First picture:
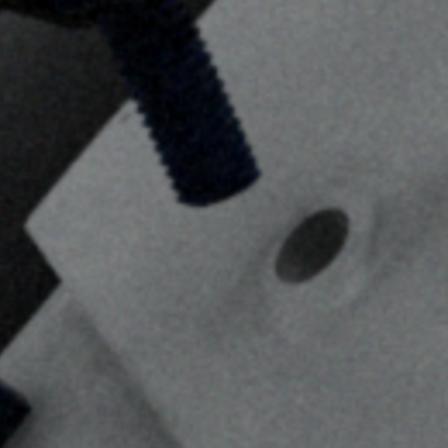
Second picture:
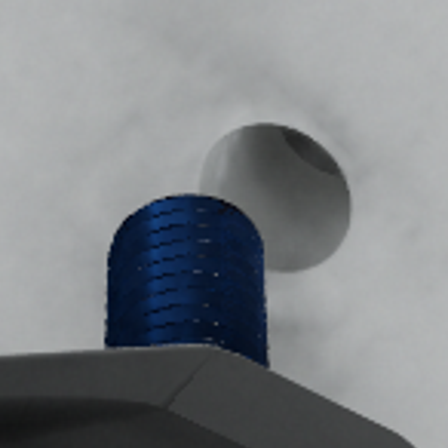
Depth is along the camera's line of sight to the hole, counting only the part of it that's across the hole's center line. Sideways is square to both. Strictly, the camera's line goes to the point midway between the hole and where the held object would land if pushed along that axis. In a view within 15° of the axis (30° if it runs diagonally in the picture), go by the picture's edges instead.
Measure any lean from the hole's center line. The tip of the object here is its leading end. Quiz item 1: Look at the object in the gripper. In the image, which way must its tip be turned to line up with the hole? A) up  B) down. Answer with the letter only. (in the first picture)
A
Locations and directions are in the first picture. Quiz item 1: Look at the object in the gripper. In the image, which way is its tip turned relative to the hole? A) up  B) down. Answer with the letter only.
B
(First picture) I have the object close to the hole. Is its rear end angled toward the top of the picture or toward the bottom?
Top
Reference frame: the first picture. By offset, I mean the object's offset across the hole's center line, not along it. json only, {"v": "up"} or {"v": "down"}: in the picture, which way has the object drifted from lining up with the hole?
{"v": "down"}
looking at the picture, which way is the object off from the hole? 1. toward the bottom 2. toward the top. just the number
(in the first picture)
1
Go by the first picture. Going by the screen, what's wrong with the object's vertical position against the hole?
It's low
